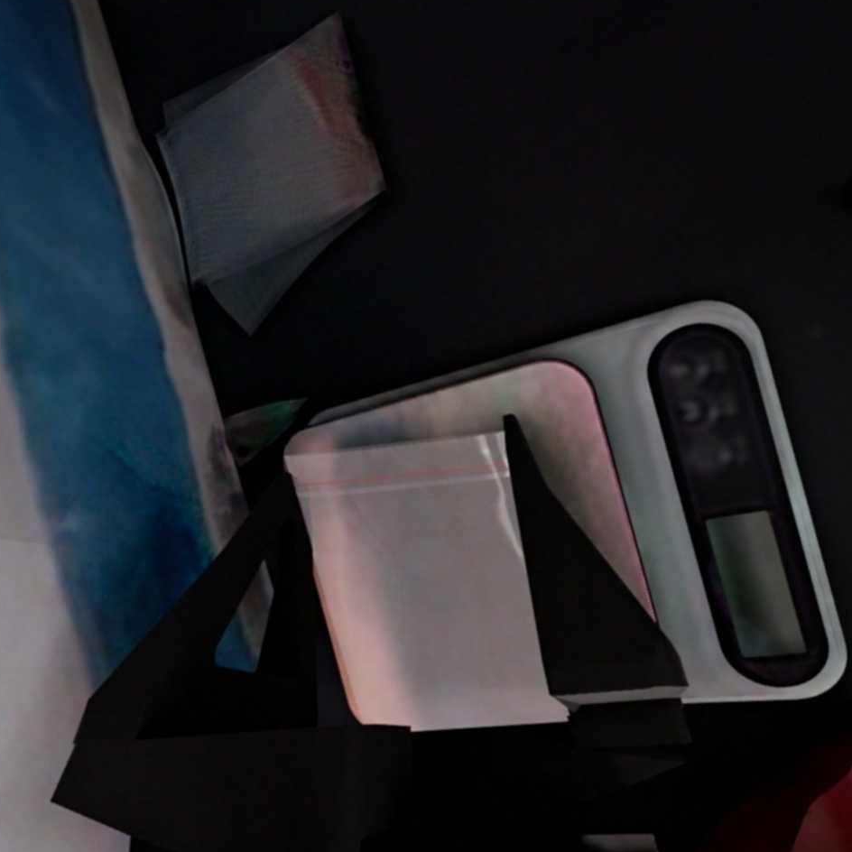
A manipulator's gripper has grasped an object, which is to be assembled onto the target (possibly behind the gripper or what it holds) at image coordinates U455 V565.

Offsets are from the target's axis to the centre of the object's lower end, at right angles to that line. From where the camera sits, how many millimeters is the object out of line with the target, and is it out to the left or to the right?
3.3 mm, to the left
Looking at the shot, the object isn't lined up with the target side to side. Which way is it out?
Left
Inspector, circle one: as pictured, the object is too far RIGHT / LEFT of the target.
Left
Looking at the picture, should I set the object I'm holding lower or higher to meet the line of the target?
higher
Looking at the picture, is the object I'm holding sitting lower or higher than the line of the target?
lower
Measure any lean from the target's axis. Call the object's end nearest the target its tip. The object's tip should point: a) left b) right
b
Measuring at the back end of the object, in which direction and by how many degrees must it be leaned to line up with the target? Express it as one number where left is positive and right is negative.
+4°
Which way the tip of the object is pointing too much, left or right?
It points too much to the left.
